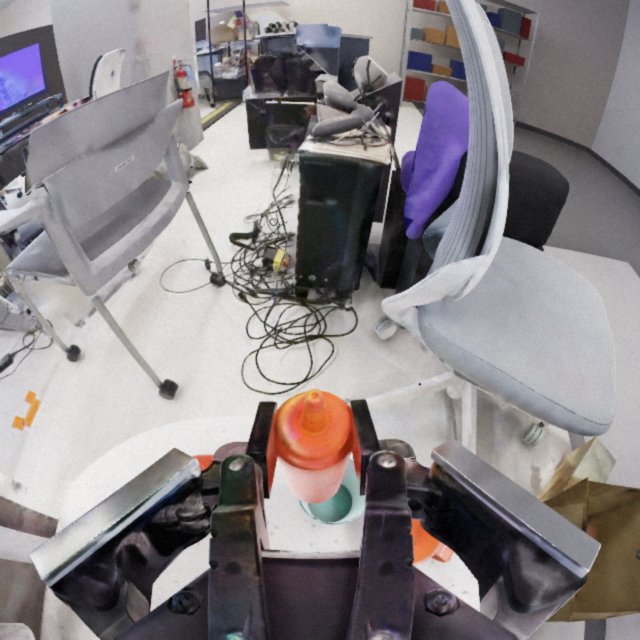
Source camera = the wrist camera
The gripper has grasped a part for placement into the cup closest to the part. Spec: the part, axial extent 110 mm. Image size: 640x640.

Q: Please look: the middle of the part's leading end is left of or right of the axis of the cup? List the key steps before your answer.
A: Leading end at (314, 477), cup at (334, 489)
Gap along the axis ≈ 4.7 mm
Pushed straight in, it lands at (314, 479)
Its miss has a component of 20.7 px left
Scale that way ≈ 1.56 px/mm
Offset = 20.7 / 1.56 = 13.3 mm
Answer: Left
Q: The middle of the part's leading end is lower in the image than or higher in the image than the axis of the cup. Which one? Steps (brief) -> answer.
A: Leading end at (314, 477), cup at (334, 489)
Gap along the axis ≈ 4.7 mm
Pushed straight in, it lands at (314, 479)
Its miss has a component of 9.9 px up in the image
Scale that way ≈ 1.47 px/mm
Offset = 9.9 / 1.47 = 6.7 mm
Answer: Higher
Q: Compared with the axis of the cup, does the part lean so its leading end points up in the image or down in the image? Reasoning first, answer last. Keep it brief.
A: Leading end at (314, 477)
50 mm back along its center line: (316, 461)
If it were straight, that would be at (314, 456)
The difference has a component of 4.9 px down in the image
At about 1.91 px/mm, that's 4.9 / 1.91 = 2.6 mm
Its top leans asin(2.6 / 50) = 3° that way, so its leading end points up in the image
Answer: Up
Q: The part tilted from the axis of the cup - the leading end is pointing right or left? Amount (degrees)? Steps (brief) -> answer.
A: Leading end at (314, 477)
50 mm back along its center line: (316, 461)
If it were straight, that would be at (314, 456)
The difference has a component of 1.8 px right
At about 2.04 px/mm, that's 1.8 / 2.04 = 0.9 mm
Its top leans asin(0.9 / 50) = 1° that way, so its leading end points left
Answer: 1° left
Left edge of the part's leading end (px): (287, 477)
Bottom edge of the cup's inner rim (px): (335, 523)
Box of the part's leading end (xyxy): [287, 452, 340, 503]
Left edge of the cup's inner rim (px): (298, 488)
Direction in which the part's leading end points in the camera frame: [-0.04, 0.61, 0.79]
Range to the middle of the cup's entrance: 21.6 cm
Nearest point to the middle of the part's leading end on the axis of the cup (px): (335, 487)
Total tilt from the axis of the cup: 3°
